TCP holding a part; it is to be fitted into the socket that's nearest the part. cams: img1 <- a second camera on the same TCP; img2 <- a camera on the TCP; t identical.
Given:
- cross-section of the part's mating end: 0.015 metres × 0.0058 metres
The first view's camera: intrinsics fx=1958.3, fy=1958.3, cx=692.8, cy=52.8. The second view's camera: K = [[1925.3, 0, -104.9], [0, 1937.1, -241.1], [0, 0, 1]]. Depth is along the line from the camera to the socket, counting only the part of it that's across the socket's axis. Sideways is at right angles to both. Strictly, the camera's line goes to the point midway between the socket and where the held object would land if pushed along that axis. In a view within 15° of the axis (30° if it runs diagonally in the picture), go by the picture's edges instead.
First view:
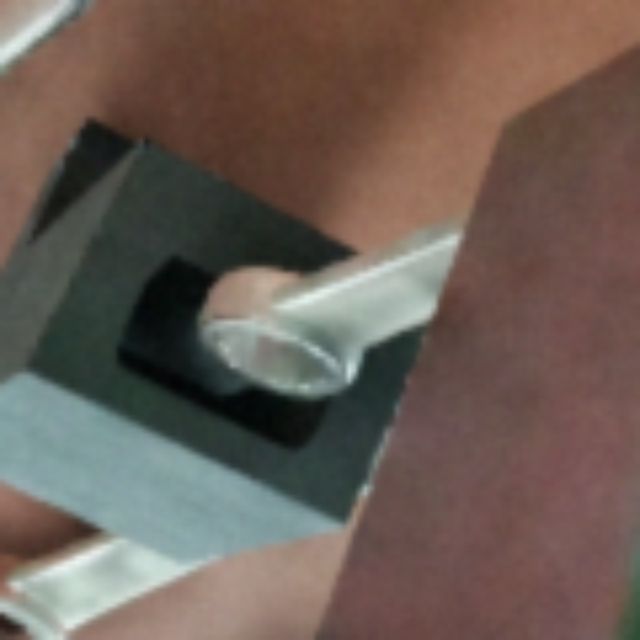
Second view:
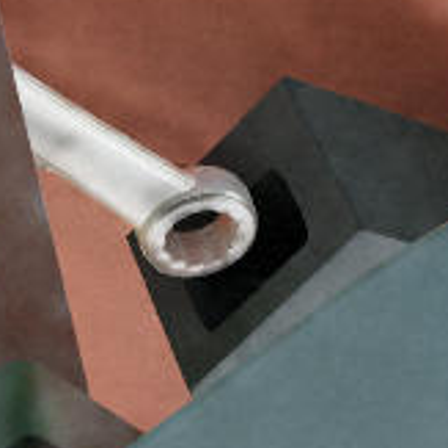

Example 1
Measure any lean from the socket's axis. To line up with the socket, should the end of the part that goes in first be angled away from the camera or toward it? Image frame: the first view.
away

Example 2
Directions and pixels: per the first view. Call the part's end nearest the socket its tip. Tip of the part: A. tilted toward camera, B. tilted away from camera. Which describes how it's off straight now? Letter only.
A
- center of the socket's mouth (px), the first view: [234, 354]
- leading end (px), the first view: [241, 350]
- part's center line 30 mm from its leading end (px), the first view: [421, 275]
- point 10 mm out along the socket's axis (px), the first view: [267, 337]
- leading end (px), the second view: [234, 246]
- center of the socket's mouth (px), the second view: [241, 250]
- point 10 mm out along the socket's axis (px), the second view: [185, 235]
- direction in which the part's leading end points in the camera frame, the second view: [0.72, 0.52, 0.46]
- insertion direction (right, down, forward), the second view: [0.80, 0.32, 0.52]
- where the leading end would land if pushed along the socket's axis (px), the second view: [242, 248]
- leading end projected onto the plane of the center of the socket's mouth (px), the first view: [236, 353]
